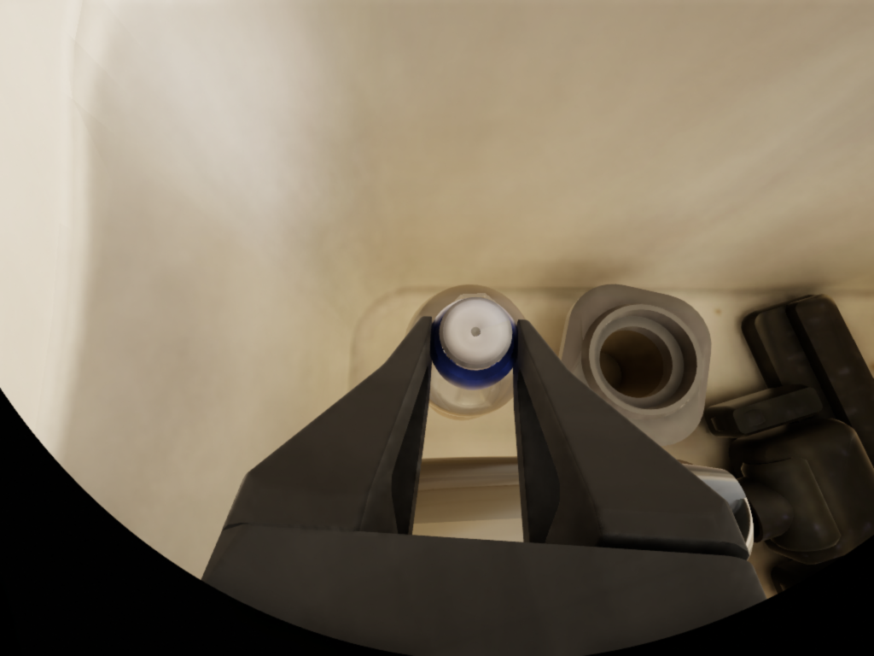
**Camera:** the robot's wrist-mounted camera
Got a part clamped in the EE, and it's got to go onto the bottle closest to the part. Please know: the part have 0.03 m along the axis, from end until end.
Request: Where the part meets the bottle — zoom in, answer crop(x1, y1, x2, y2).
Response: crop(380, 240, 570, 430)
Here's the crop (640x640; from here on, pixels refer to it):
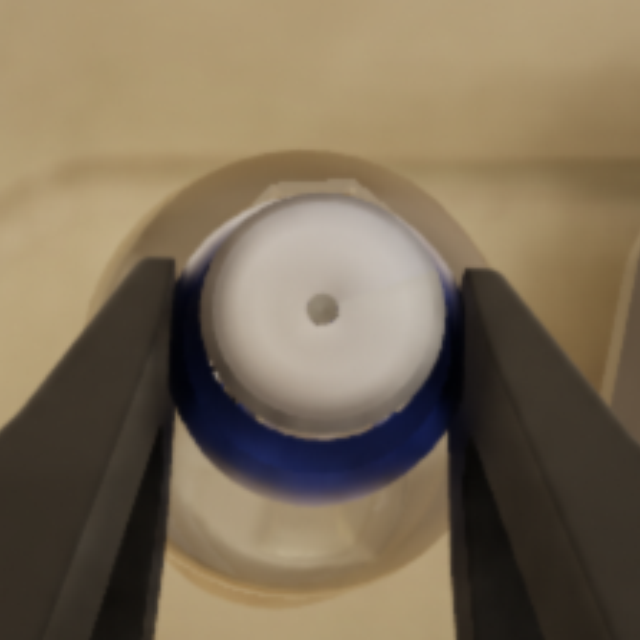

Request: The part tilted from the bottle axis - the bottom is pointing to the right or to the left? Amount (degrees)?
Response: right, 2°

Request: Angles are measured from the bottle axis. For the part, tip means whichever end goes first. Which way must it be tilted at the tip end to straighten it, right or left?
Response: left

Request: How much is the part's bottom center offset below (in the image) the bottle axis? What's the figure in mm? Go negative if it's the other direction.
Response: 9.4

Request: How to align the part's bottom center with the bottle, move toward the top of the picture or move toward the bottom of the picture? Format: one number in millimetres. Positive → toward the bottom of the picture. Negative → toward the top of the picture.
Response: -9.4

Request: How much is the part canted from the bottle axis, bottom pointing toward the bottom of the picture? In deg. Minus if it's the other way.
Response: -2

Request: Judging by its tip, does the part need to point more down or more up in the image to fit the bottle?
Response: down

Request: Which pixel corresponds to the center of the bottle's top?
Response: [320, 277]

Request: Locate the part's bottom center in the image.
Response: [312, 365]

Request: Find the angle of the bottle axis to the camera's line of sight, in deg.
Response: 13°

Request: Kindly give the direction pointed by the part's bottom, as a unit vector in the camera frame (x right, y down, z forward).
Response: [0.05, 0.18, 0.98]

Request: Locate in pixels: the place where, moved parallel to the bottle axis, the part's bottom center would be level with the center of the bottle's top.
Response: [309, 372]

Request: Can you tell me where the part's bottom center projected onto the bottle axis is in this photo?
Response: [322, 267]
